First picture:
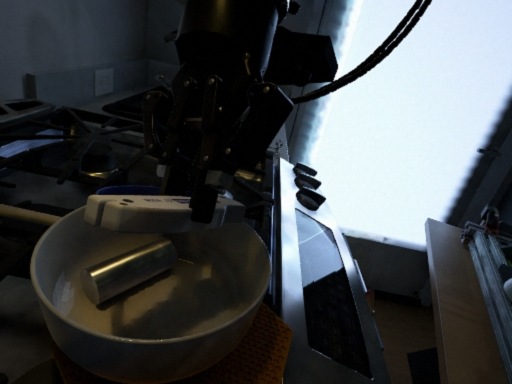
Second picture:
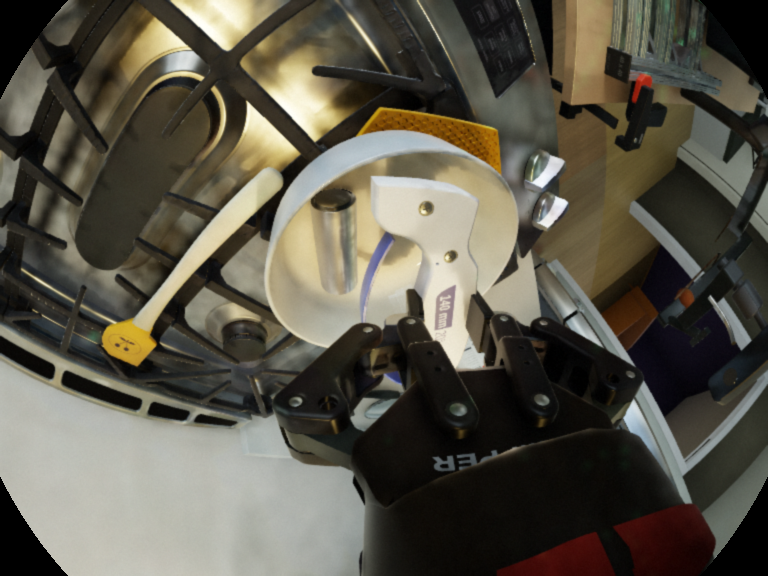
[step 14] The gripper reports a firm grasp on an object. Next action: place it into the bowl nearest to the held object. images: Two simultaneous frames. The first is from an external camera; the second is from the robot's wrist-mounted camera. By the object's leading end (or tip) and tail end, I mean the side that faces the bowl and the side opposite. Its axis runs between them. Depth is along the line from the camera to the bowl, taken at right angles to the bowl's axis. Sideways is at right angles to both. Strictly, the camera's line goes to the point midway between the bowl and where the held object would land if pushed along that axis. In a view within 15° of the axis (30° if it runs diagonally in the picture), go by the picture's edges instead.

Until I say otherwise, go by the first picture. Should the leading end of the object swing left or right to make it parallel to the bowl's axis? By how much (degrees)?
7° right
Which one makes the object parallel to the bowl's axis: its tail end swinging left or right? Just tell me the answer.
Left
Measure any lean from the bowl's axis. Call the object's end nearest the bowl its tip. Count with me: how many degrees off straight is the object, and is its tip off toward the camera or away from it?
16 degrees, toward the camera.
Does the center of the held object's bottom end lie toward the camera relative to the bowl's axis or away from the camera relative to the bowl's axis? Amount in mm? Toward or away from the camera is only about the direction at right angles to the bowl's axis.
8.0 mm away
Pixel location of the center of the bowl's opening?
x=164, y=247
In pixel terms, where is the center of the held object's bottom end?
x=171, y=217
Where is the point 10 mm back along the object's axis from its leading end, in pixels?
x=174, y=205
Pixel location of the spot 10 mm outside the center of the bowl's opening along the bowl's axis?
x=165, y=236
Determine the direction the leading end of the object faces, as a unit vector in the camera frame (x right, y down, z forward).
[-0.26, 0.96, 0.13]
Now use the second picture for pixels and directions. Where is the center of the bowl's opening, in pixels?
x=405, y=276
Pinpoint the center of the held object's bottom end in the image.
x=413, y=296
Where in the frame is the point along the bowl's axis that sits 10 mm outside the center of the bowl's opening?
x=410, y=287
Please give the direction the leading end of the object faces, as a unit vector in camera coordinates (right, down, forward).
[-0.17, -0.54, 0.83]
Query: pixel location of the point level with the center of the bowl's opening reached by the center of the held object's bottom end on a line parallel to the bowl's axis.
x=400, y=269
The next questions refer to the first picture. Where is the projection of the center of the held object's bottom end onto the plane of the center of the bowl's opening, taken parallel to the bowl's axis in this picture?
x=168, y=241
